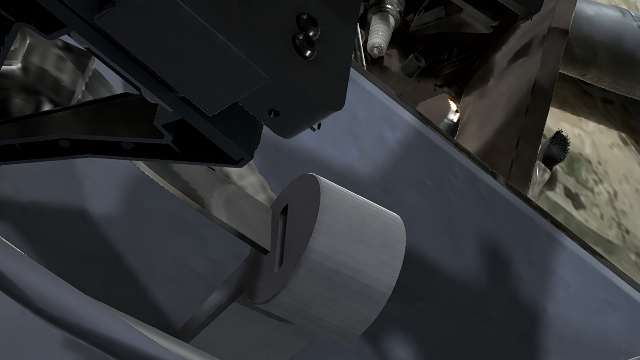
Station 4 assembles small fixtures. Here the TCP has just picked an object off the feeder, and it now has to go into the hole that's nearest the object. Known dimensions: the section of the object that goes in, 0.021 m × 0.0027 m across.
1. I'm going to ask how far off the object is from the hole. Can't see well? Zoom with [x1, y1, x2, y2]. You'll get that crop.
[100, 110, 320, 330]
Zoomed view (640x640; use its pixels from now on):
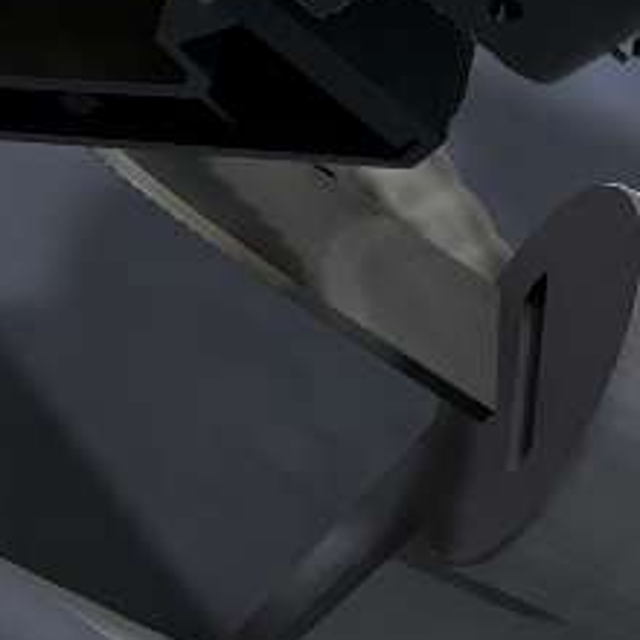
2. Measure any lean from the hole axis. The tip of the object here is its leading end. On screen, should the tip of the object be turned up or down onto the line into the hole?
up
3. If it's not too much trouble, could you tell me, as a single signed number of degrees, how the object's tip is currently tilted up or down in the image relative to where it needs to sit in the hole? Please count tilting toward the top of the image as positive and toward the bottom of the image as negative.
-4.0°
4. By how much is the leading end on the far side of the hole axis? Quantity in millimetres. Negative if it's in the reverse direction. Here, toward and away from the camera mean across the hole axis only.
5
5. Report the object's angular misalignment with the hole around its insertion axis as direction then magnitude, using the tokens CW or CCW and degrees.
CCW 13.0
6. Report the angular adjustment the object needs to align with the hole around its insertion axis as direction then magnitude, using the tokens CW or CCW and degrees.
CW 13.0
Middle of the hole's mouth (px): (527, 371)
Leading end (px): (496, 357)
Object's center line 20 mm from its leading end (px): (317, 255)
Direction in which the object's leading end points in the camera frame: [0.80, 0.47, 0.38]
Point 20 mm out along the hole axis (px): (339, 282)
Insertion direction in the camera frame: [0.83, 0.41, 0.37]
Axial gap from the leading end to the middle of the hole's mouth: 2 mm
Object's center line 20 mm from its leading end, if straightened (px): (309, 269)
